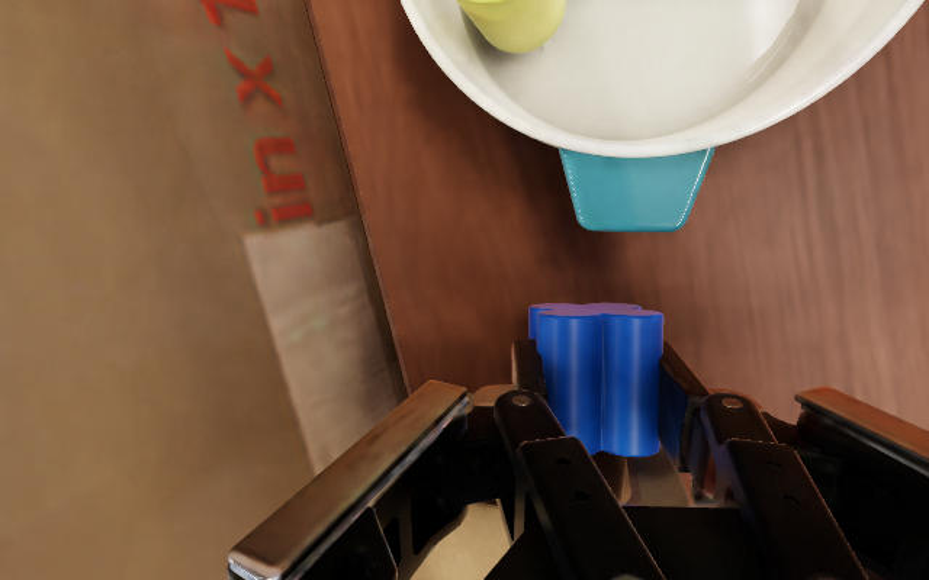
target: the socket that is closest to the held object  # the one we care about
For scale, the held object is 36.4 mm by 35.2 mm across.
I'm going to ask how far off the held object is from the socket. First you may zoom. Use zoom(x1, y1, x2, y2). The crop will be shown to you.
zoom(440, 220, 720, 500)
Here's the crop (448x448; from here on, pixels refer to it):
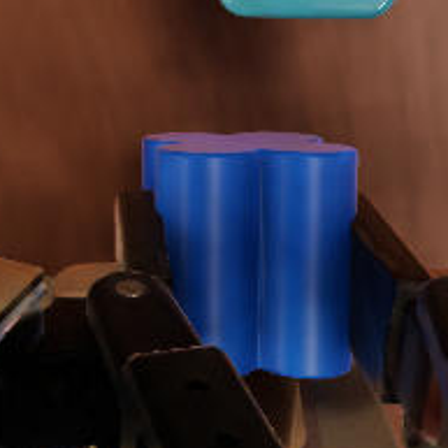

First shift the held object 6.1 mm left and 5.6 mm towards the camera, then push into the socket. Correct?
Not yet. Swing the held object's tail end 5° right and 8° towards the camera, pivoting on its leading end. Roll it 14° clockwise, as seen from its tail end. Then make that move, and slide it straight in.

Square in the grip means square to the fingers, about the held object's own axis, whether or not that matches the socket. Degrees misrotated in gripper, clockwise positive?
-5°

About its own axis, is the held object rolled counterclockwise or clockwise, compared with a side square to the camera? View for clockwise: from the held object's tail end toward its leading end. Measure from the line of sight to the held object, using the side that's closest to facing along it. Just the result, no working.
Counterclockwise
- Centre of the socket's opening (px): [202, 392]
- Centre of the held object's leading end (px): [240, 346]
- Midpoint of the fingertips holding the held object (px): [236, 237]
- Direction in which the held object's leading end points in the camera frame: [0.00, 1.00, 0.07]
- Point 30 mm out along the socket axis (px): [217, 245]
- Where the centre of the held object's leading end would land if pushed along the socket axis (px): [235, 383]
